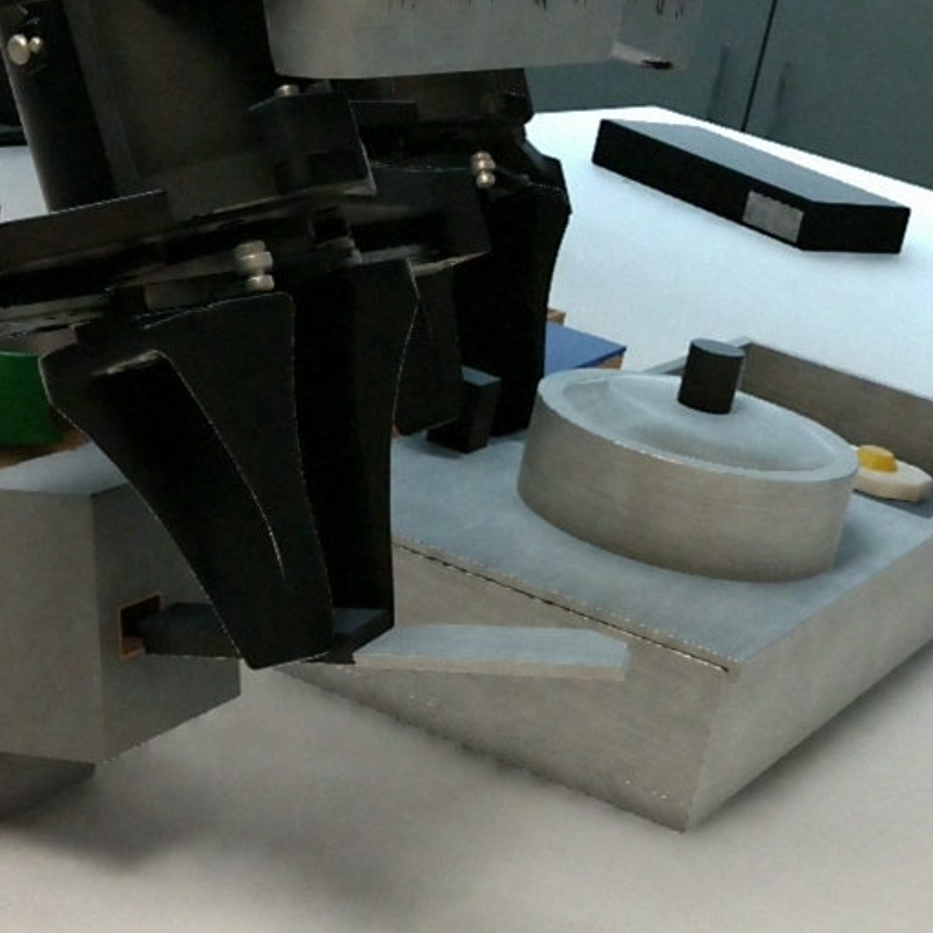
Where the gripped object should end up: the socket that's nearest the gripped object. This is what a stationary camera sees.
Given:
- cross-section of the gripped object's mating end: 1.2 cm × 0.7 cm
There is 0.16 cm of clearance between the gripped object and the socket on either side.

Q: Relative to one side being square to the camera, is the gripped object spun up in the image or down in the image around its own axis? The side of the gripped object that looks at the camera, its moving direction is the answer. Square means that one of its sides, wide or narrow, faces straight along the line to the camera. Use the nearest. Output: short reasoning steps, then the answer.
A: Across its leading end, its midline runs from [156, 612] to [165, 643]
Square to the camera, that would run from [161, 611] to [159, 644]
So it's rolled about 26° down in the image
Answer: down
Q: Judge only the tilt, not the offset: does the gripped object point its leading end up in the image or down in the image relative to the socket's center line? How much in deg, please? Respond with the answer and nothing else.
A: down, 2°
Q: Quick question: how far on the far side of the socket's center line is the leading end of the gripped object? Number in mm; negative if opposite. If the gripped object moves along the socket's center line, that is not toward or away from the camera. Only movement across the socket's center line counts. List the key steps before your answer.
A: Leading end at [160, 628], socket at [141, 624]
Gap along the axis ≈ 6.2 mm
Pushed straight in, it lands at [135, 625]
Its miss has a component of 5.6 px towards the camera
Scale that way ≈ 2.57 px/mm
Offset = 5.6 / 2.57 = 2.2 mm
Answer: -2.2
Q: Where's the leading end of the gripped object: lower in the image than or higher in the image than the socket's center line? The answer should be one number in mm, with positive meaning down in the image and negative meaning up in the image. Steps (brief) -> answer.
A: Leading end at [160, 628], socket at [141, 624]
Gap along the axis ≈ 6.2 mm
Pushed straight in, it lands at [135, 625]
Its miss has a component of 1.3 px down in the image
Scale that way ≈ 4.71 px/mm
Offset = 1.3 / 4.71 = 0.3 mm
Answer: 0.3
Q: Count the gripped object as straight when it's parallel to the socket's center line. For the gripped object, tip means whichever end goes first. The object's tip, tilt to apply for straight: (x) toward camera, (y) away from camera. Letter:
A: x
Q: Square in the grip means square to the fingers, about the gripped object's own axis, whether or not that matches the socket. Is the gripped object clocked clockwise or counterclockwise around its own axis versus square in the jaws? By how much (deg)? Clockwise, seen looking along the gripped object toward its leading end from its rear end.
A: counterclockwise, 11°
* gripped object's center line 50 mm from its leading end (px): [329, 635]
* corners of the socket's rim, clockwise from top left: [120, 609], [159, 593], [161, 639], [122, 656]
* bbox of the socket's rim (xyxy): [120, 593, 161, 656]
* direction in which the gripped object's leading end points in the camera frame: [-0.78, -0.01, 0.63]
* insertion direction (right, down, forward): [-0.92, -0.07, 0.39]
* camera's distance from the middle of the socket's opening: 54.9 cm
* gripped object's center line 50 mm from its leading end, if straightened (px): [370, 649]
